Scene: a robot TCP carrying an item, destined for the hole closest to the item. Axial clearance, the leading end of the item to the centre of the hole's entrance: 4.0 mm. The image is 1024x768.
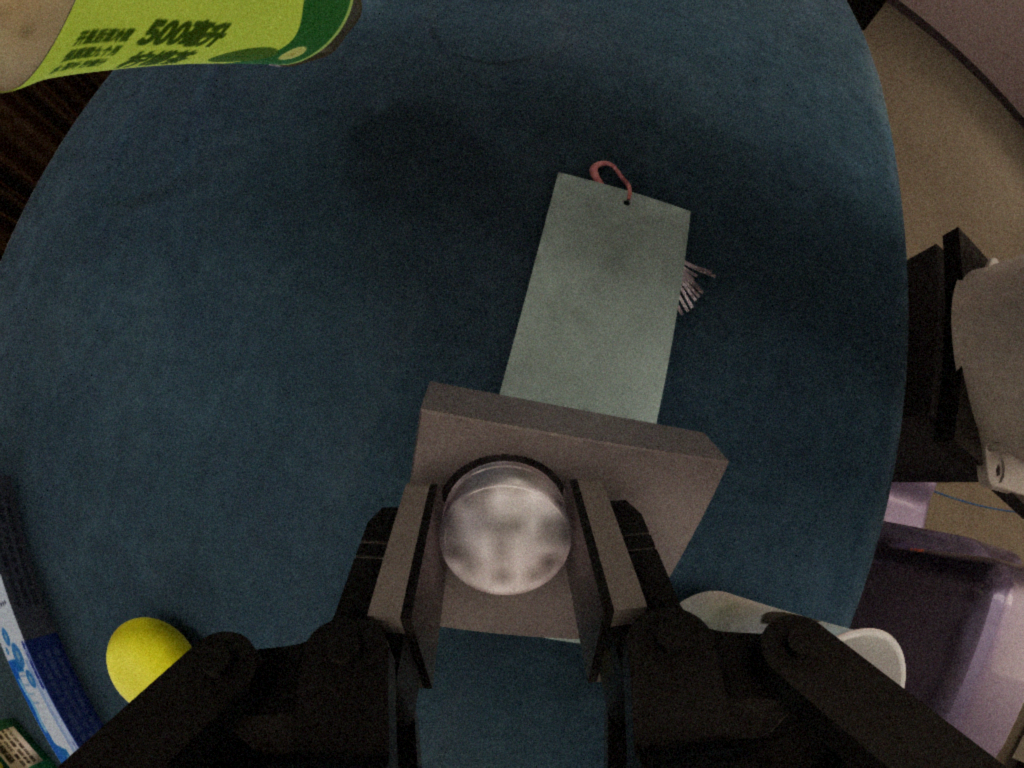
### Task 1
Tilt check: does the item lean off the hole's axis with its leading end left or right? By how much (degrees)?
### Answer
right, 1°
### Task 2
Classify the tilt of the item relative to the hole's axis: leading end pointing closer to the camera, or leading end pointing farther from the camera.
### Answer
farther
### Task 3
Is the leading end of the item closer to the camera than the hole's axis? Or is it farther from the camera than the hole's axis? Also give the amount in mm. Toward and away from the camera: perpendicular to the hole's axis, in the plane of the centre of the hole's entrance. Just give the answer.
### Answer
closer, 1 mm
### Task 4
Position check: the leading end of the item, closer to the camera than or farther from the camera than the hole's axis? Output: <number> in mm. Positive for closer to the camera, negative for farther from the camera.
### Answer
1
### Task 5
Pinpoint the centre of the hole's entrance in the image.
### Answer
x=503, y=509
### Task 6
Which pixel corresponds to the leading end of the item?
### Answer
x=505, y=518
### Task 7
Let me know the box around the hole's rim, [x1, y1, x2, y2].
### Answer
[439, 454, 568, 556]
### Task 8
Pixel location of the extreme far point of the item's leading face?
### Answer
x=507, y=570
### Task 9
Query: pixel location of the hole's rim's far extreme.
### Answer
x=506, y=556
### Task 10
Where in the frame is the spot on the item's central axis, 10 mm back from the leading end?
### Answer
x=505, y=538
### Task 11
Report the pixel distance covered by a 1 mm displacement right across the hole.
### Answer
4.3
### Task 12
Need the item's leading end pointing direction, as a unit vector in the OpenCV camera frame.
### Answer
[-0.02, -0.12, 0.99]
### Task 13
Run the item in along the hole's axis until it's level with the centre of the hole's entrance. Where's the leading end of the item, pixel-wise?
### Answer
x=504, y=508
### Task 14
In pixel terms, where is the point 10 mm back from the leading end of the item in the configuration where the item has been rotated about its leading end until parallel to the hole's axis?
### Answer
x=506, y=548
